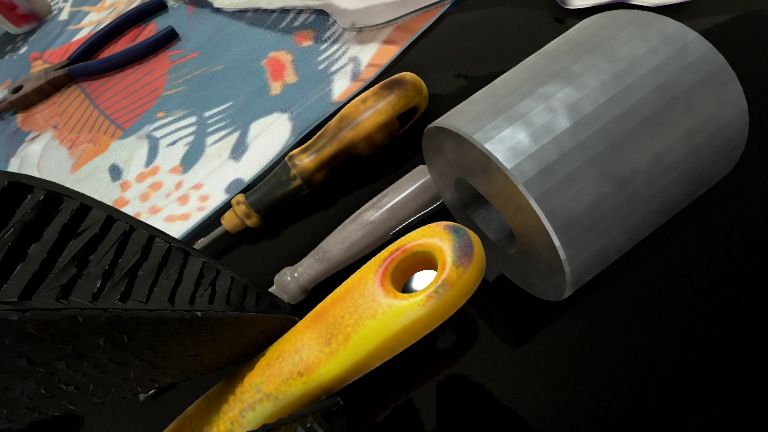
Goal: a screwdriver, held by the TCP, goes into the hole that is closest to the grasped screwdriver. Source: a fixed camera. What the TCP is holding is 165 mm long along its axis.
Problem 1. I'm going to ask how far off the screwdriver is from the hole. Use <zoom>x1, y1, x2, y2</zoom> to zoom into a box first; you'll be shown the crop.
<zoom>180, 2, 610, 432</zoom>
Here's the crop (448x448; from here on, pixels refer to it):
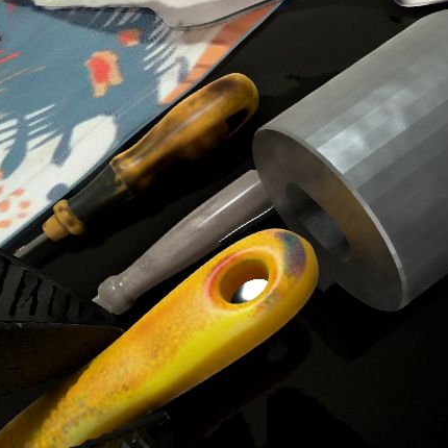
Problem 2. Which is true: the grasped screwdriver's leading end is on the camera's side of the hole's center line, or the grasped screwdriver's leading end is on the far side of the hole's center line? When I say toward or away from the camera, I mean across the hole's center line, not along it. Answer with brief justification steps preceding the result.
Leading end at (310, 244), hole at (315, 221)
Gap along the axis ≈ 4.6 mm
Pushed straight in, it lands at (327, 231)
Its miss has a component of 3.2 px towards the camera
Scale that way ≈ 1.49 px/mm
Offset = 3.2 / 1.49 = 2.1 mm
Answer: camera's side
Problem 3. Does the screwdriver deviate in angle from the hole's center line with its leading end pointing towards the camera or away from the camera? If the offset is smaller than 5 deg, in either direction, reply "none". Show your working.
Leading end at (310, 244)
50 mm back along its center line: (108, 394)
If it were straight, that would be at (108, 390)
The difference has a component of 1.5 px towards the camera
At about 2.03 px/mm, that's 1.5 / 2.03 = 0.7 mm
Its rear end leans asin(0.7 / 50) = 1° that way, so its leading end points away from the camera
Answer: none
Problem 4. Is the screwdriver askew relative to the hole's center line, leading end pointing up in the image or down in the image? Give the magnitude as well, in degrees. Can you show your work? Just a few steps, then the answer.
Leading end at (310, 244)
50 mm back along its center line: (108, 394)
If it were straight, that would be at (108, 390)
The difference has a component of 2.9 px down in the image
At about 5.24 px/mm, that's 2.9 / 5.24 = 0.6 mm
Its rear end leans asin(0.6 / 50) = 1° that way, so its leading end points up in the image
Answer: up, 1 deg
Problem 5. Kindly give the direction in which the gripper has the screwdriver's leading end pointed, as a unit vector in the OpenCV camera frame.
[0.81, -0.58, 0.10]
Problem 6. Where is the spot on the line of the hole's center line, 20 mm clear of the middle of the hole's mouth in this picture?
(241, 275)
